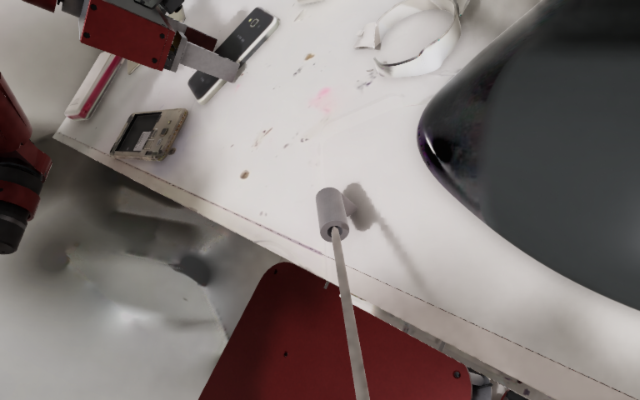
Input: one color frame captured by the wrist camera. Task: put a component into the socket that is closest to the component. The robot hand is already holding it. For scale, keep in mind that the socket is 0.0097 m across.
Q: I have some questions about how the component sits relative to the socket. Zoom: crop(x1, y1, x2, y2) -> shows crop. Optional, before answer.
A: crop(270, 160, 370, 260)
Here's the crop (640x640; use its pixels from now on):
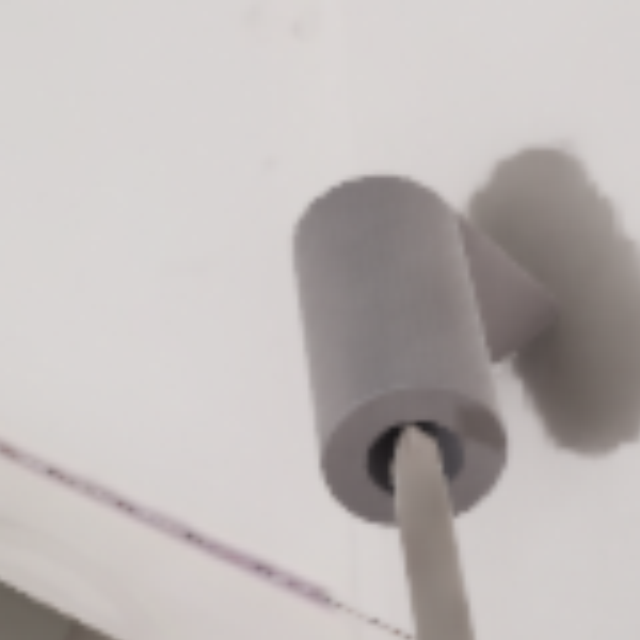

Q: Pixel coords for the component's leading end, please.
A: (409, 427)

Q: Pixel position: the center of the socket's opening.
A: (415, 459)

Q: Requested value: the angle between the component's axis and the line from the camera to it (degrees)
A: 39

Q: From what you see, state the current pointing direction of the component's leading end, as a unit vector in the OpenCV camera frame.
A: [-0.07, -0.56, 0.83]

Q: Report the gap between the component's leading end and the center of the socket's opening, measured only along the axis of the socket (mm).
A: 5.8

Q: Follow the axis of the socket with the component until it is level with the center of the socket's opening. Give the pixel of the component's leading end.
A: (402, 387)

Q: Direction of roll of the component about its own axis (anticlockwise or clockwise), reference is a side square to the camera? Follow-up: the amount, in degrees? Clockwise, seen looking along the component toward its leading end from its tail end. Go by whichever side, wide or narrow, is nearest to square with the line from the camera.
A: Unclear from this view: probably between 45° clockwise and 11° clockwise. I'd look again from closer, or from another side.

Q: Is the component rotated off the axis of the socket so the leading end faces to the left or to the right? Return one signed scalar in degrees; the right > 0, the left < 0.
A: 1

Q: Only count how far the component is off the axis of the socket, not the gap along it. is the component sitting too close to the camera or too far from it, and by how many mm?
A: too close to the camera, 9.2 mm

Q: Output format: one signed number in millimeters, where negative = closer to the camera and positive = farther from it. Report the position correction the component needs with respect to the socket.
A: 9.2

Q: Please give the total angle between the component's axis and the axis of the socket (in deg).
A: 2

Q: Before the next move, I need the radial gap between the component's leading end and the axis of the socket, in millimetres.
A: 9.2
